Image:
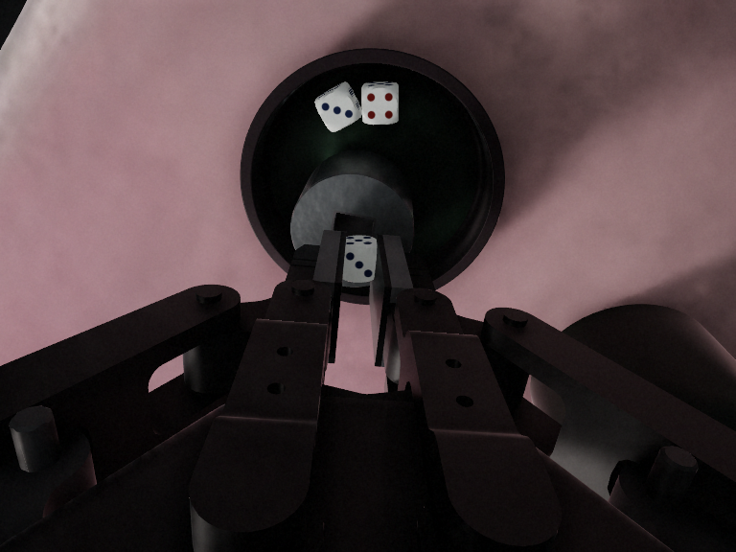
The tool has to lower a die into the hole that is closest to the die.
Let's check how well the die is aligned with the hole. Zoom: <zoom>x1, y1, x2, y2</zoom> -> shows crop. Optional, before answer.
<zoom>310, 170, 450, 310</zoom>
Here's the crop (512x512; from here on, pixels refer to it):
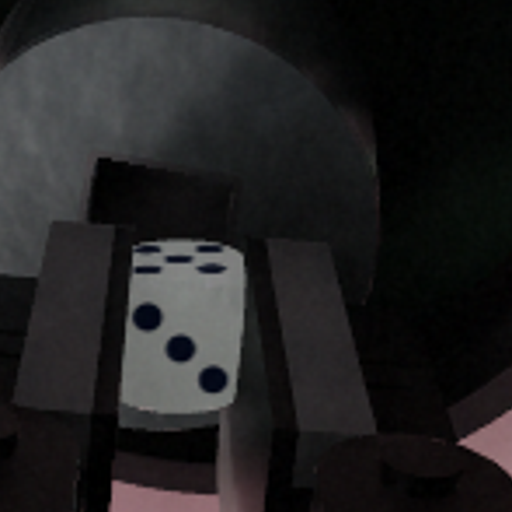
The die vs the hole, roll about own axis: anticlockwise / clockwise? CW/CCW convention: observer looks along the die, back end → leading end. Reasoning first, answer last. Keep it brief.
Across its leading end, its midline runs from (112, 303) to (244, 301)
Matched to the hole, that would run from (113, 292) to (243, 313)
So it's rolled about 11° anticlockwise
=> Anticlockwise
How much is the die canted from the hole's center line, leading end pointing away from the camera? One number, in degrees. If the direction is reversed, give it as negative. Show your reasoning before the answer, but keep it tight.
If it were straight, the die would be seen about 26° from end-on
It's seen about 19° from end-on
Its back end leans 26 - 19 = 7° nearer to the camera, so its leading end points further from the camera
=> 7
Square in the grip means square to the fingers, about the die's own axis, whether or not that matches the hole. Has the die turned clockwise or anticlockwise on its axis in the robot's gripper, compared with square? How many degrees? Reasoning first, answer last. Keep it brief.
Across its leading end, its midline runs from (112, 303) to (244, 301)
Square in the fingers, that would run from (112, 297) to (244, 308)
So it's rolled about 6° anticlockwise
=> 6° anticlockwise
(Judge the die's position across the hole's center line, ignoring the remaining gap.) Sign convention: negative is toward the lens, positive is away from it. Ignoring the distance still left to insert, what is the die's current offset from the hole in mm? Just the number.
4.5
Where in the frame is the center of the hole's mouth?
(154, 235)
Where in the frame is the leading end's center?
(178, 302)
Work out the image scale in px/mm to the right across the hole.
12.1
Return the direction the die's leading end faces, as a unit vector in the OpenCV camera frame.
[-0.03, -0.37, 0.93]
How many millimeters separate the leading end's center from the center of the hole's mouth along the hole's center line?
2.4 mm
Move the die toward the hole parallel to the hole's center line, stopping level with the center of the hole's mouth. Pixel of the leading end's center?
(180, 290)
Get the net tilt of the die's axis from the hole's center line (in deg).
8
